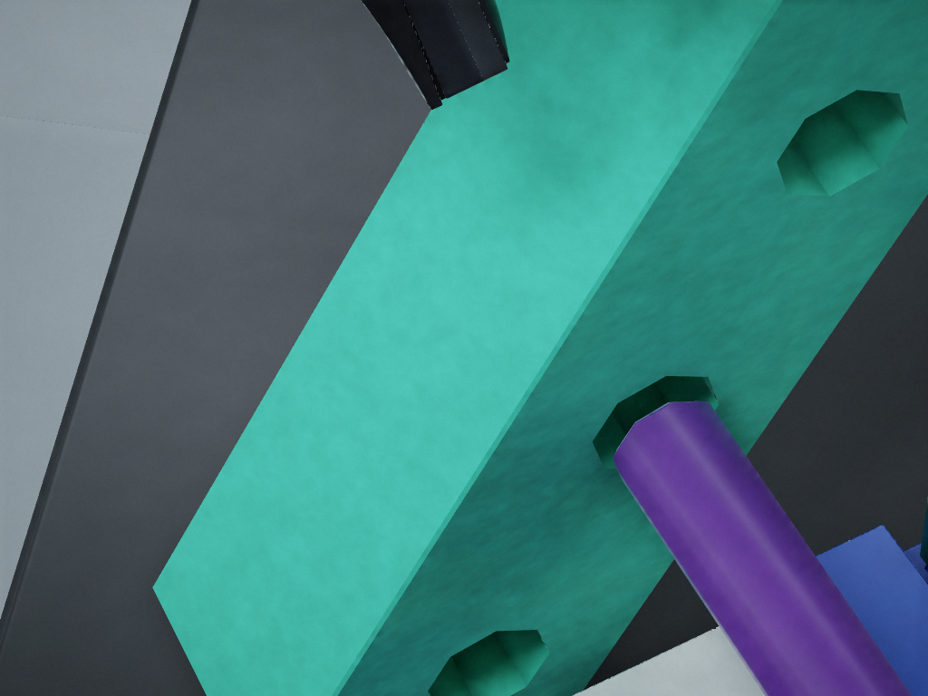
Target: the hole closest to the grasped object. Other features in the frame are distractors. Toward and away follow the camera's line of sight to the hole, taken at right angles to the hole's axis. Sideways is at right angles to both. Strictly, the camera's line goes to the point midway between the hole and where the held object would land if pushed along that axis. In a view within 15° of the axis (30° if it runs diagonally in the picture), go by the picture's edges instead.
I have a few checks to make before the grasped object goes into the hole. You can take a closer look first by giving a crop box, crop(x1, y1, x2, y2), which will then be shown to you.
crop(488, 256, 928, 696)
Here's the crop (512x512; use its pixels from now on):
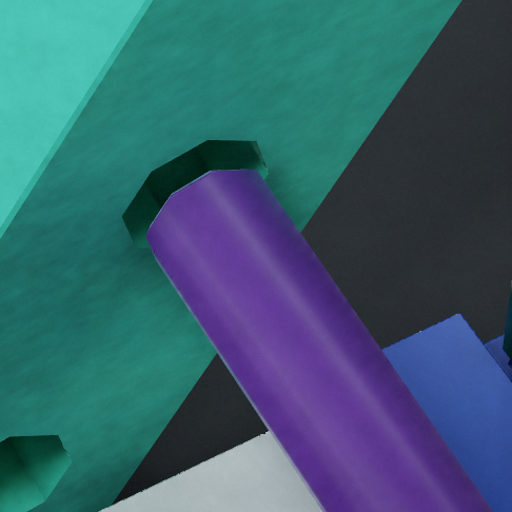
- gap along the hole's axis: 2.4 mm
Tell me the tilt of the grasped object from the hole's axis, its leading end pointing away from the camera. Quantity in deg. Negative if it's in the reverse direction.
-2
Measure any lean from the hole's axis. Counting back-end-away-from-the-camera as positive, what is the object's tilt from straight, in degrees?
2 degrees
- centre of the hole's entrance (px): (195, 194)
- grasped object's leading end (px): (201, 207)
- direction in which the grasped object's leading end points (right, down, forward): [-0.46, -0.71, 0.54]
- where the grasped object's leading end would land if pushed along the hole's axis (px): (193, 195)
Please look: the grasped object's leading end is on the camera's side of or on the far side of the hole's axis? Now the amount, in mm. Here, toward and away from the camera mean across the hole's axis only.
0.2 mm to the camera's side
